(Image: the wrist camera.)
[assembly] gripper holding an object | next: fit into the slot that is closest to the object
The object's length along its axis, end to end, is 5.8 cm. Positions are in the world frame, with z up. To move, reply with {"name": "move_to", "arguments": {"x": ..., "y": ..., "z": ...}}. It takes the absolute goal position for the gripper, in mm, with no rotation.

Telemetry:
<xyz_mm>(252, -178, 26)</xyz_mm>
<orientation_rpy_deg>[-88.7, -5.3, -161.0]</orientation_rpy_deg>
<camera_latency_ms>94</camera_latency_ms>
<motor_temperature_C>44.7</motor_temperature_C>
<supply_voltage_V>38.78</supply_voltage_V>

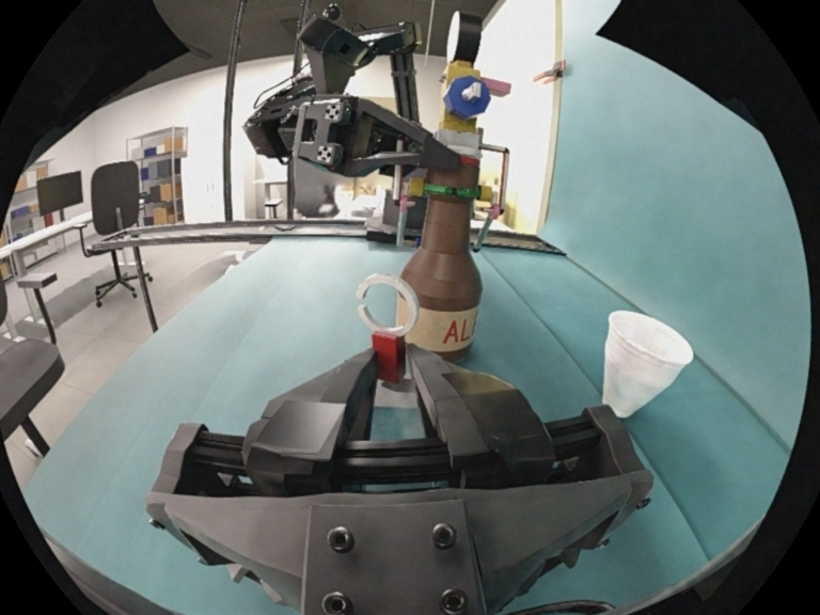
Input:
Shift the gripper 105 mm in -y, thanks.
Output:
{"name": "move_to", "arguments": {"x": 252, "y": -283, "z": 26}}
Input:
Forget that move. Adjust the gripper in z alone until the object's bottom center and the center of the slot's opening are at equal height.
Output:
{"name": "move_to", "arguments": {"x": 252, "y": -178, "z": 18}}
